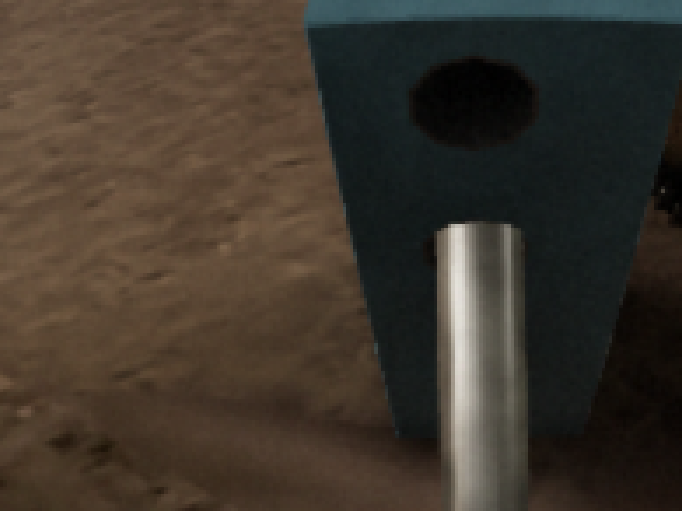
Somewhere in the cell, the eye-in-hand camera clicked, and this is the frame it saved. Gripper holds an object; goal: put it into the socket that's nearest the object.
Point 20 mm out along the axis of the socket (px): (477, 237)
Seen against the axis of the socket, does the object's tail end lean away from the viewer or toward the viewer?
Away
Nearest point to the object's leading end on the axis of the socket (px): (477, 236)
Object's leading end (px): (479, 234)
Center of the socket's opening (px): (473, 105)
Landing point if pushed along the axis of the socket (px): (475, 103)
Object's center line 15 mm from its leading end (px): (482, 380)
